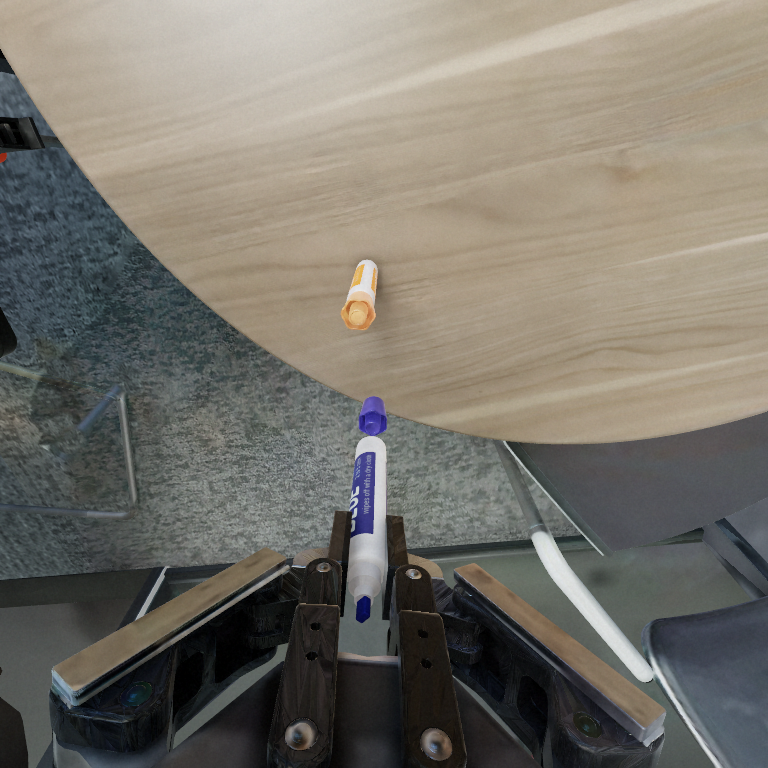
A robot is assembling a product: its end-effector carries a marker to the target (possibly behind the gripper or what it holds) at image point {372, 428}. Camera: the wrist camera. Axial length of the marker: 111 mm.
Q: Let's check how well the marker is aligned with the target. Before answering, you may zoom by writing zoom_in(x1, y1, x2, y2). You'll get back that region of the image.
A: zoom_in(320, 400, 420, 500)
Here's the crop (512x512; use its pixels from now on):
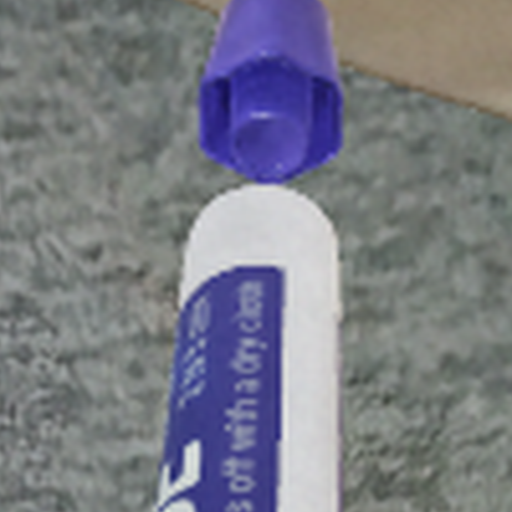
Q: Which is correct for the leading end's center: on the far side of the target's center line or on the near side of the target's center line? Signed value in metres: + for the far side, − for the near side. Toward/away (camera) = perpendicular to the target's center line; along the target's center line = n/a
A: -0.0023
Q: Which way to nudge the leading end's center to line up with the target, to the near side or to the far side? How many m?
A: 0.0023 m to the far side
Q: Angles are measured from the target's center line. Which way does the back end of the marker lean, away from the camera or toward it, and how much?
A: Toward the camera, 5 degrees.
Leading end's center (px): (262, 250)
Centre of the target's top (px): (268, 146)
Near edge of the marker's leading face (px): (266, 184)
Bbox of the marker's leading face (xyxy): [187, 184, 337, 314]
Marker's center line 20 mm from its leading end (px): (257, 348)
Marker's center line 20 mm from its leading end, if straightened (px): (255, 363)
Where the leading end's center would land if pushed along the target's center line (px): (269, 131)
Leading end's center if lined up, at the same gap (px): (261, 266)
